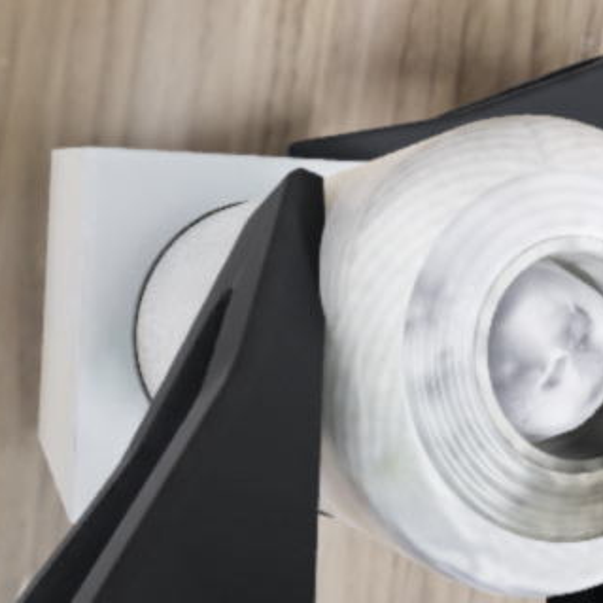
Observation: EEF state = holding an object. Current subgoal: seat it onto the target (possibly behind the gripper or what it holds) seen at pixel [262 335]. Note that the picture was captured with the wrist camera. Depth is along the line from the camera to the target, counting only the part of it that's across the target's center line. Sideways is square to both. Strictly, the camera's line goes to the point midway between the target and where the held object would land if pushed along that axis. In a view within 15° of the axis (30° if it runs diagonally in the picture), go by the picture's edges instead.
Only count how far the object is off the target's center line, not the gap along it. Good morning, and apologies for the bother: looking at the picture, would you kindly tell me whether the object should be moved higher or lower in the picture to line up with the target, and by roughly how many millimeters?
Lower, by 1 mm
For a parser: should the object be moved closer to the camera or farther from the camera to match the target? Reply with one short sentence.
It should be moved farther from the camera.
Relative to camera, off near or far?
Near
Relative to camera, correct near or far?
Far
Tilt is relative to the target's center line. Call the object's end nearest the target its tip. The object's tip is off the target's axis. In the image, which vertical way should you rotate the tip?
Up
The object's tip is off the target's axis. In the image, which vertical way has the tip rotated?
Down
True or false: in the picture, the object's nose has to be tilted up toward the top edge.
True
